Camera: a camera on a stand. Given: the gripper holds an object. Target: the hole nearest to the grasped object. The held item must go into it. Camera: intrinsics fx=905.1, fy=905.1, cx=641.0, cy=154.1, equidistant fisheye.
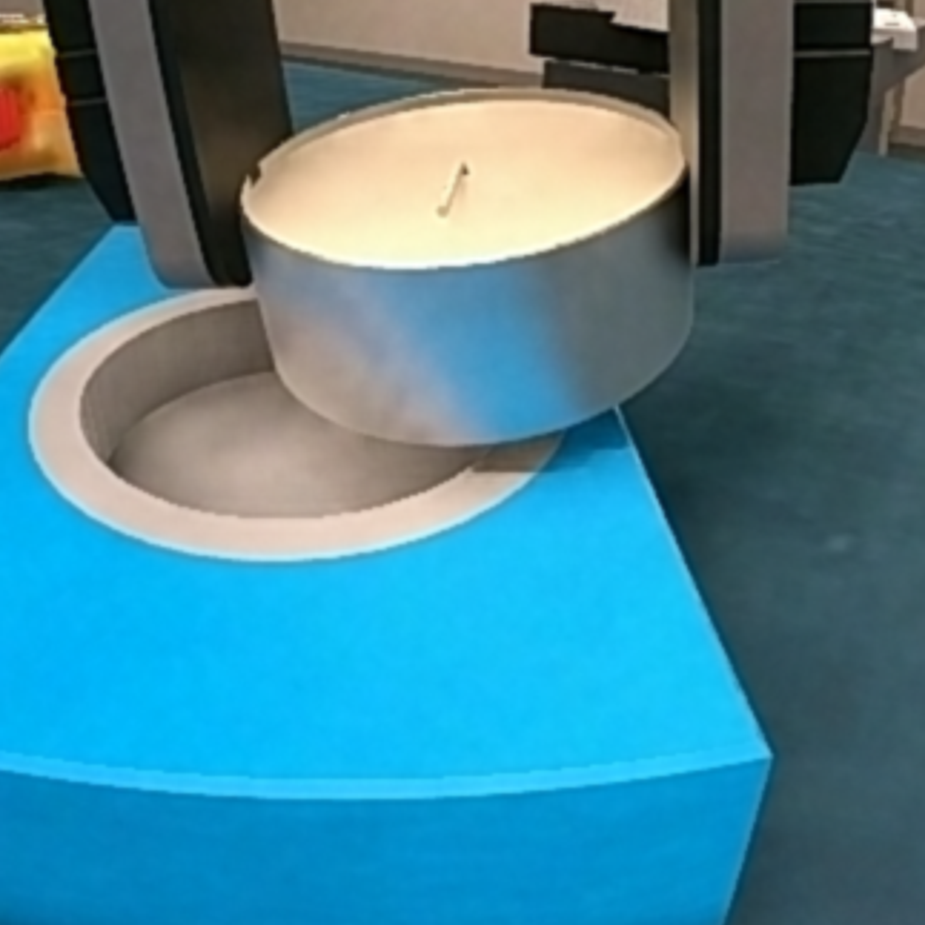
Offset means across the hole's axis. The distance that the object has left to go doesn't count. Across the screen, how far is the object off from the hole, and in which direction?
17 mm to the right

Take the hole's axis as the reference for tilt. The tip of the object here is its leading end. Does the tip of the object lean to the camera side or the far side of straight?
It leans to the far side, by 5.7°.

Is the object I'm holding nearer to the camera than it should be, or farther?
It's farther than it should be.

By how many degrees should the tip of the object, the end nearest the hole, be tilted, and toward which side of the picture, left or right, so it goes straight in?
7.5° to the left

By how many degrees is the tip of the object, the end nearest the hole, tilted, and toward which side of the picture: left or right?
7.5° to the right

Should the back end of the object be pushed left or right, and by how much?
Right, 7.5°
